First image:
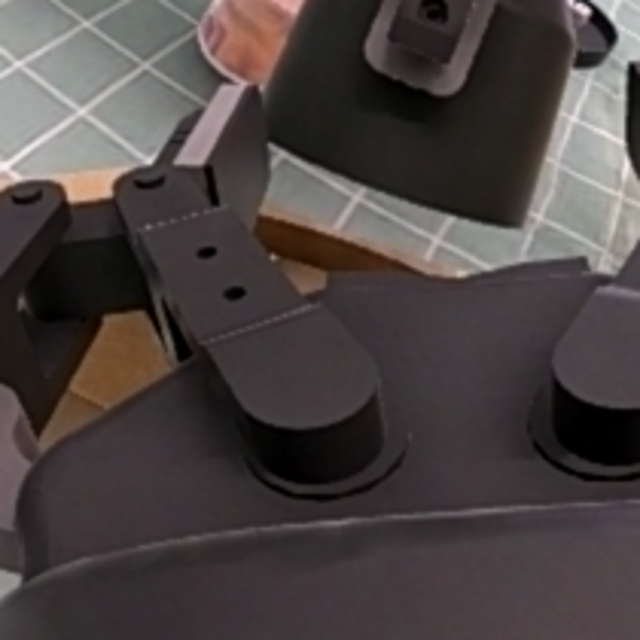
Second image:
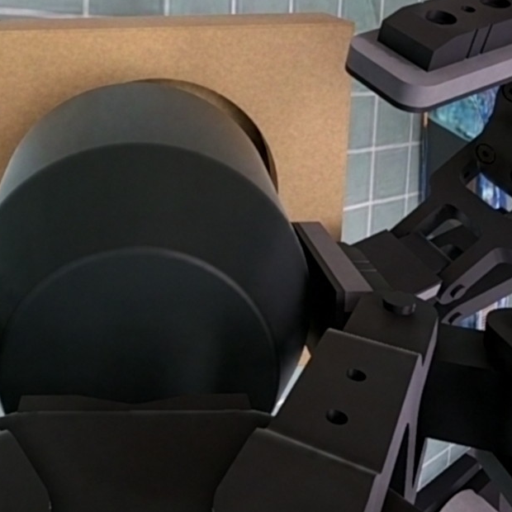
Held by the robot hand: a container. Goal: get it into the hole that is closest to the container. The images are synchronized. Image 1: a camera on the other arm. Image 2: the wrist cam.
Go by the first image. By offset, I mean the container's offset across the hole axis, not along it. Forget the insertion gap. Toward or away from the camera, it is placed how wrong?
Too far away from the camera
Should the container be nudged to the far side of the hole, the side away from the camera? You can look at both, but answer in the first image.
No
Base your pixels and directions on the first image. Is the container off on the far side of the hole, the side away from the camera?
Yes
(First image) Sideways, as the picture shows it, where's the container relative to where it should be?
Too far right
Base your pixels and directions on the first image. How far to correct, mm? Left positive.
5.2 mm
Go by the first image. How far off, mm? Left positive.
-5.2 mm
